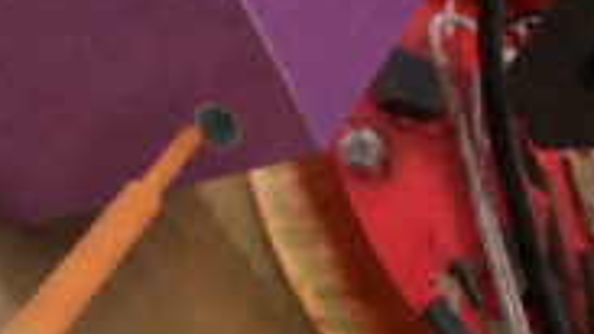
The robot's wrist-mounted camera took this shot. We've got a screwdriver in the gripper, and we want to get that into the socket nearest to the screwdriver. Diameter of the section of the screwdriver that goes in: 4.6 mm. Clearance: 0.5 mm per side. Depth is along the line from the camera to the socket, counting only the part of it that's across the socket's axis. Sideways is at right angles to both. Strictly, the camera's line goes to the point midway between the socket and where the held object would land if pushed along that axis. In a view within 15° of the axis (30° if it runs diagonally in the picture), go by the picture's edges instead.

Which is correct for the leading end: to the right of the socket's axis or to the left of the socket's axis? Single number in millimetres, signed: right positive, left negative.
-1.7
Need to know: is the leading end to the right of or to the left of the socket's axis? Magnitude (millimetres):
left, 1.7 mm
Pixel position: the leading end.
[197, 128]
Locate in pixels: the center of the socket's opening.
[217, 126]
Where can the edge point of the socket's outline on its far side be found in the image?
[206, 140]
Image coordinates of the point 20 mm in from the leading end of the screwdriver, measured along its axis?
[122, 223]
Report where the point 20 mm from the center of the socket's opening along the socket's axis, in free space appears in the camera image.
[142, 226]
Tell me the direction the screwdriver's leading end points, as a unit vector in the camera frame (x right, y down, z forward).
[0.46, -0.61, 0.64]
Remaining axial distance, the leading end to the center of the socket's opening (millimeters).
2.3 mm
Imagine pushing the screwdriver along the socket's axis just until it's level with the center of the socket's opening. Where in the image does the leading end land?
[206, 117]
